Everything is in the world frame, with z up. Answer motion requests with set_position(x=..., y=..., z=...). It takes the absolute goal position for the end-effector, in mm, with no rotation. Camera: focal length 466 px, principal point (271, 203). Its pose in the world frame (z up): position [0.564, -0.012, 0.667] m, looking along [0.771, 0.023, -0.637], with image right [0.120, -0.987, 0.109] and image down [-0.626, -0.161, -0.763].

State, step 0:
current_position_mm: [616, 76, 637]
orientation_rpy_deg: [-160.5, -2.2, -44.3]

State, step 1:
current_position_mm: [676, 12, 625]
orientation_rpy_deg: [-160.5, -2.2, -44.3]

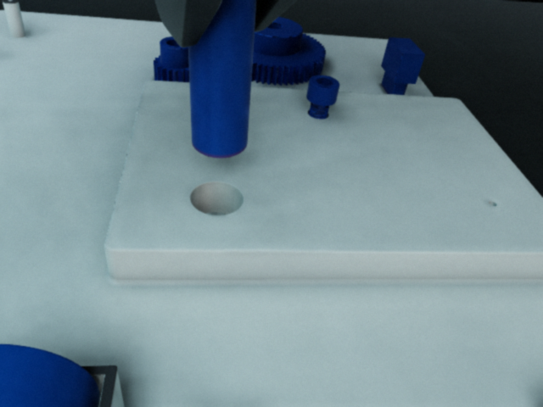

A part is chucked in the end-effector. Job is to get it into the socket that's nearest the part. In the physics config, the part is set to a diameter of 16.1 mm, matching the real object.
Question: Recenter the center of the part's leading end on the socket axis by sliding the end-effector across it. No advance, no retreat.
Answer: set_position(x=676, y=12, z=625)
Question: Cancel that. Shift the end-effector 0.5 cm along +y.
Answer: set_position(x=676, y=17, z=625)
